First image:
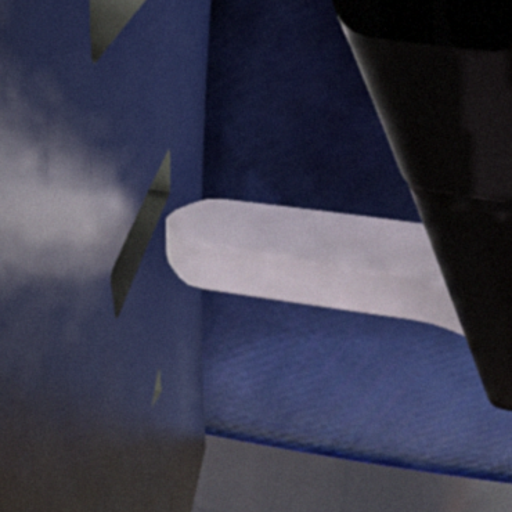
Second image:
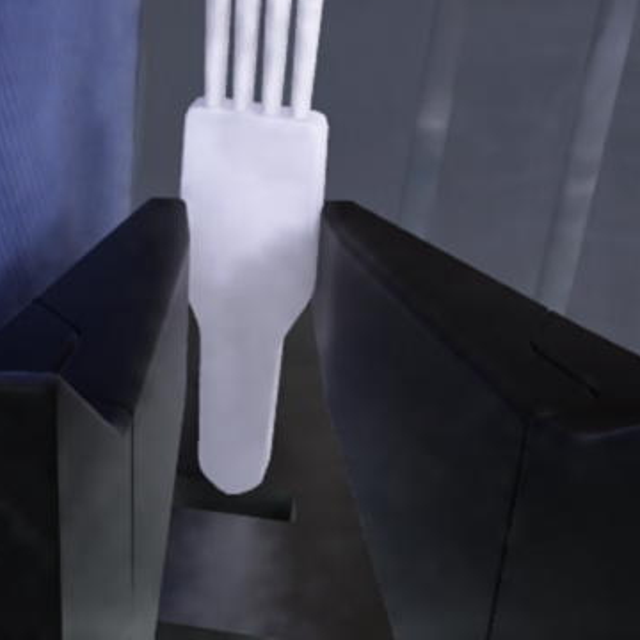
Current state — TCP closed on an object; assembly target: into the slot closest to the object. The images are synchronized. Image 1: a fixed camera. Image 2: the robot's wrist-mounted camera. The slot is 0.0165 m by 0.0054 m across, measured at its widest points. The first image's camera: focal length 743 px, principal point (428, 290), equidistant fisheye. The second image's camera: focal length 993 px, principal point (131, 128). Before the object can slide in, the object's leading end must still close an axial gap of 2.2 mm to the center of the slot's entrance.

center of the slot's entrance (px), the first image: (143, 228)
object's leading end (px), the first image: (166, 236)
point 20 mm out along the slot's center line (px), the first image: (376, 268)
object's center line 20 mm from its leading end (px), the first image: (403, 267)
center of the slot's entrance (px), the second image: (227, 498)
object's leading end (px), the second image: (232, 484)
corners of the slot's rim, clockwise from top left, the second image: (163, 474), (294, 492), (294, 522), (158, 504)
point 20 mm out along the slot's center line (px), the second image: (238, 359)
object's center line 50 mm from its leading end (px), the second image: (257, 103)
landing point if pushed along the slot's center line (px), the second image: (231, 499)
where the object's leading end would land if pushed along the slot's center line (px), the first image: (141, 232)
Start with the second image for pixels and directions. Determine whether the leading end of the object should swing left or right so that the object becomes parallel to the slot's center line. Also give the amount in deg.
left, 1°
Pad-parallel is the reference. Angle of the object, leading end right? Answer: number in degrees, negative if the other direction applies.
0
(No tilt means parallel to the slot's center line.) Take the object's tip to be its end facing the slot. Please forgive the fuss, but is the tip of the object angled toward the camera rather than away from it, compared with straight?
No
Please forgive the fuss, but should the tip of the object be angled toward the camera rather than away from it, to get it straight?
Yes
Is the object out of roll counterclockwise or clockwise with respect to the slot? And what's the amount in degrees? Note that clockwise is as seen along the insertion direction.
clockwise, 11°
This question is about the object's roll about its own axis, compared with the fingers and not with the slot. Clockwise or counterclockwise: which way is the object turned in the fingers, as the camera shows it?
clockwise
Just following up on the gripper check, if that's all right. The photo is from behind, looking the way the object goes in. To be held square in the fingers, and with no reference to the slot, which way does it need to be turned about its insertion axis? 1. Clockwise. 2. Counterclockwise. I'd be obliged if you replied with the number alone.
2
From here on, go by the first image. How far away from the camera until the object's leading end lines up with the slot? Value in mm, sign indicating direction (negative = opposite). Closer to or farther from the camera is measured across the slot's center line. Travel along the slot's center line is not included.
0.4
